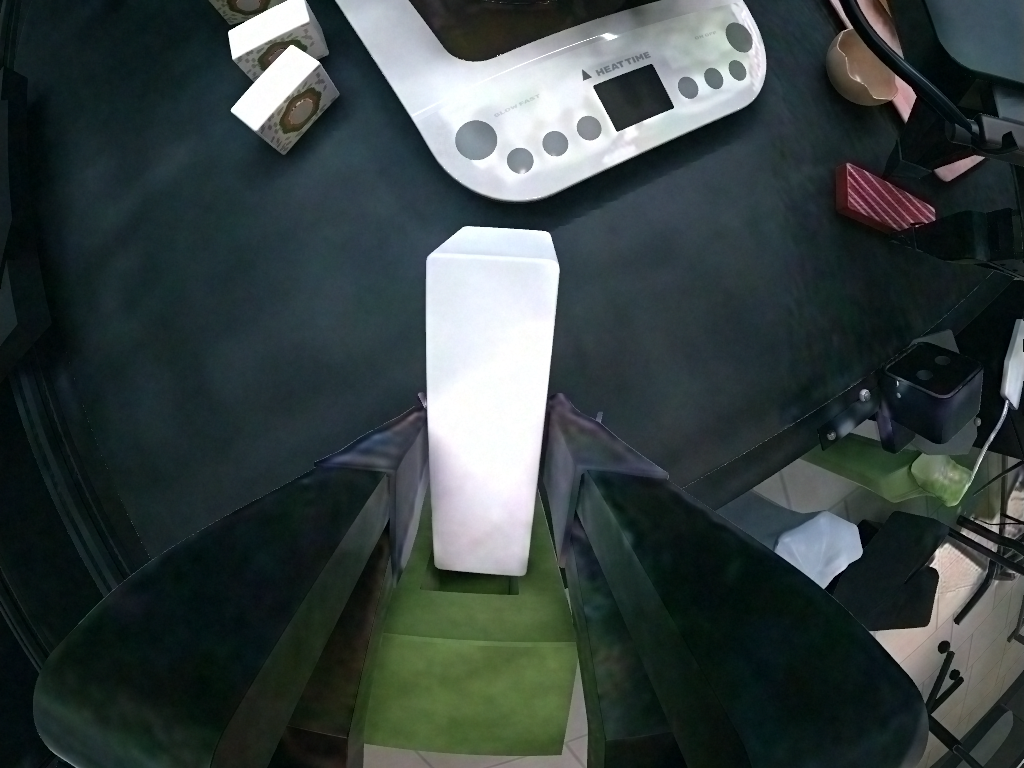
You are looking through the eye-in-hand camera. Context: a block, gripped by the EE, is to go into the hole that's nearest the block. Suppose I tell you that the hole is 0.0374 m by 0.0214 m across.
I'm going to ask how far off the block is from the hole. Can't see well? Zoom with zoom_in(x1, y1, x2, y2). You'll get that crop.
zoom_in(150, 50, 740, 640)
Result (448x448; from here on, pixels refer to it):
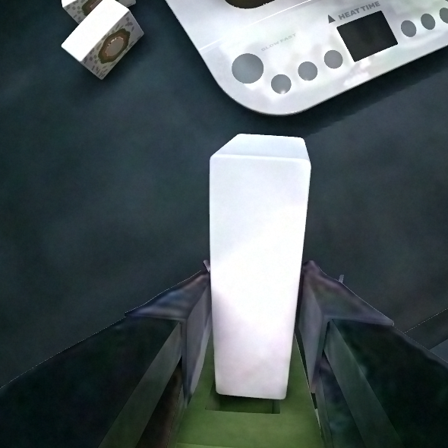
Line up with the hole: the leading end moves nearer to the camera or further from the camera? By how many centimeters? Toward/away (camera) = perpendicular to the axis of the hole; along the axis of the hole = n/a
0.3 cm nearer
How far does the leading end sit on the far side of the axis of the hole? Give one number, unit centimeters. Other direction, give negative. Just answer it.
+0.3
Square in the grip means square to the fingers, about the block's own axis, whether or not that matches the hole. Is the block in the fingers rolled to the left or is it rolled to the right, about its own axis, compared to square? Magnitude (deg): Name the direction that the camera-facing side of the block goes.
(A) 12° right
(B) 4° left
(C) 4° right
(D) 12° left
B
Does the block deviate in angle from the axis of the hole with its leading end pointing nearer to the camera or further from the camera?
further
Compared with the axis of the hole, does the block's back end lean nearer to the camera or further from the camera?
nearer
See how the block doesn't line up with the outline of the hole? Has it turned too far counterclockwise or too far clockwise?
clockwise
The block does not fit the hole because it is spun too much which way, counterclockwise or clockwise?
clockwise
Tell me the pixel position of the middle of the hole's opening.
(245, 383)
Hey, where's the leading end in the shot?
(255, 357)
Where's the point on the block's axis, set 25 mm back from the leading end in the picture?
(258, 294)
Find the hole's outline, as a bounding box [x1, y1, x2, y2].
[204, 360, 280, 413]
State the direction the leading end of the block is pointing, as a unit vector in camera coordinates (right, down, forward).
[-0.06, 0.90, 0.43]
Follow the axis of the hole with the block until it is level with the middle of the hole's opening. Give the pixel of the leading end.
(254, 379)
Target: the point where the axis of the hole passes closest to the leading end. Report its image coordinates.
(246, 360)
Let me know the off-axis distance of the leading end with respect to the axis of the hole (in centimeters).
0.5
